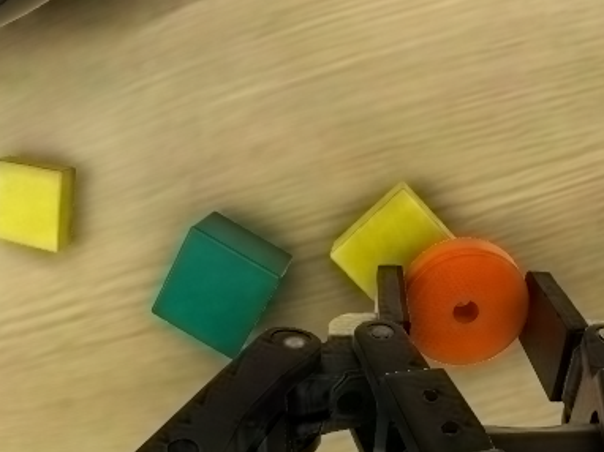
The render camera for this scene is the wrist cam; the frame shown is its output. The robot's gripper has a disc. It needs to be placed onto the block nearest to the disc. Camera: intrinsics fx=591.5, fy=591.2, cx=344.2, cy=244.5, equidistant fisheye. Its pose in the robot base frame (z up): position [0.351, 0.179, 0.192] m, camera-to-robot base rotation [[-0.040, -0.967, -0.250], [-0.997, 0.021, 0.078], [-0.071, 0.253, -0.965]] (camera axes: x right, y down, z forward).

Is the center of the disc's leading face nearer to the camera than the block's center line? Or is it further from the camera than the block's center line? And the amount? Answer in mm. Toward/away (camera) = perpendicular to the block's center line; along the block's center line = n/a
11.9 mm further

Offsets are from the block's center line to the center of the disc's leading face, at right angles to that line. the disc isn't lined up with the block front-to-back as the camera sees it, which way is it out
back, away from the camera

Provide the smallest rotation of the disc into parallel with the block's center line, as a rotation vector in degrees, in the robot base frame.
[-3, 7, 0]

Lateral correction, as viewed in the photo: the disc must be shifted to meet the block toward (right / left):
Left

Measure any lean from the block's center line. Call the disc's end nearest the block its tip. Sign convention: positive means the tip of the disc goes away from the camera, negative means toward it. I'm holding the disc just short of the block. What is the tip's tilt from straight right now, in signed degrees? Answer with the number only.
-8

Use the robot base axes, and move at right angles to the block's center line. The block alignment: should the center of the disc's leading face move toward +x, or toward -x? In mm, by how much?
8.4 mm +x

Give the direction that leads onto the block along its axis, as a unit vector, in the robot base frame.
[0.00, 0.00, -1.00]
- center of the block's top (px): (399, 258)
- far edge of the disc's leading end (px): (470, 347)
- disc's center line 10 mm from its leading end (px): (466, 311)
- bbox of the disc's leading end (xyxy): [398, 236, 521, 348]
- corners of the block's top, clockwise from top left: (327, 256), (403, 186), (470, 259), (394, 324)
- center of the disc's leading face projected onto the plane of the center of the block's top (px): (456, 282)
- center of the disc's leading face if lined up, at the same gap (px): (400, 269)
